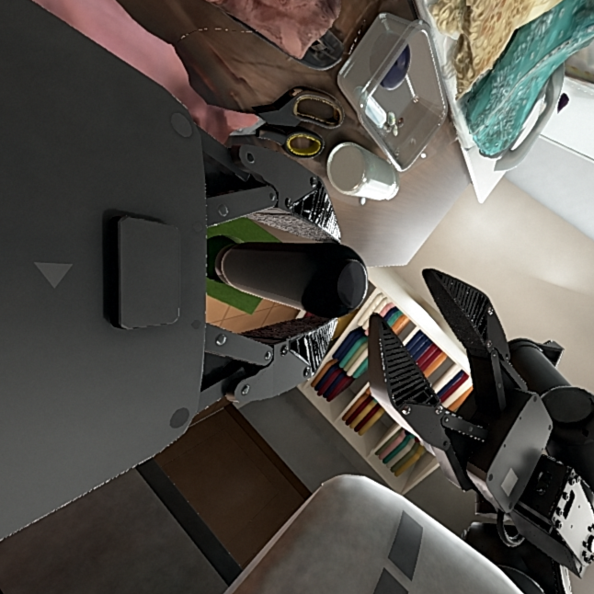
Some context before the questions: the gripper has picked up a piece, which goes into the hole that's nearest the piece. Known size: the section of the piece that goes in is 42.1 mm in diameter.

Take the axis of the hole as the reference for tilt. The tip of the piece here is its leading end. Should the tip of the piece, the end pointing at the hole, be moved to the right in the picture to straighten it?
Yes
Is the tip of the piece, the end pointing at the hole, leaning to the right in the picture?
No
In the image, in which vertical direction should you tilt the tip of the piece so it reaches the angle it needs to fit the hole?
Down
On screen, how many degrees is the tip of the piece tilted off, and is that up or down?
2.1°, up
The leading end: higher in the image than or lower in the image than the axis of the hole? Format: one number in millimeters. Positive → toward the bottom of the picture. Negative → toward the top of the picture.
+3
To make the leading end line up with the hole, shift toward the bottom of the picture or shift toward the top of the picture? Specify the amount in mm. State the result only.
up, 3 mm
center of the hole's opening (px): x=227, y=259
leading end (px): x=239, y=265
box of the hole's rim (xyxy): [196, 235, 254, 283]
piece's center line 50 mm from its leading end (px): x=275, y=271
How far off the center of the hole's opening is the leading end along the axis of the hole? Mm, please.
Unclear from nearly end-on: probably 3 to 35 mm. A look from the side would settle it.
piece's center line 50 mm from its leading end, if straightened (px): x=261, y=270
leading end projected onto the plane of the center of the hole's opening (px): x=231, y=263
